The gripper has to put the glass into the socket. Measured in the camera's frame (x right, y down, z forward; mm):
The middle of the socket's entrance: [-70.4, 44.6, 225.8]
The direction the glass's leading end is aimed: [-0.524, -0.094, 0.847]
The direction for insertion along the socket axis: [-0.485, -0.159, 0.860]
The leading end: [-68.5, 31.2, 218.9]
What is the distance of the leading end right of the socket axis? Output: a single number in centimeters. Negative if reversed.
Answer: 0.0
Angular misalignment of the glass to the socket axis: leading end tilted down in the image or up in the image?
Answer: Down
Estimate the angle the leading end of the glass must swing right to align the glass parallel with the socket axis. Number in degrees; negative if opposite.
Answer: +2.7
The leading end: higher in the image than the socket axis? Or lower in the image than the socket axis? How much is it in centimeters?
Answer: Higher, 1.4 cm
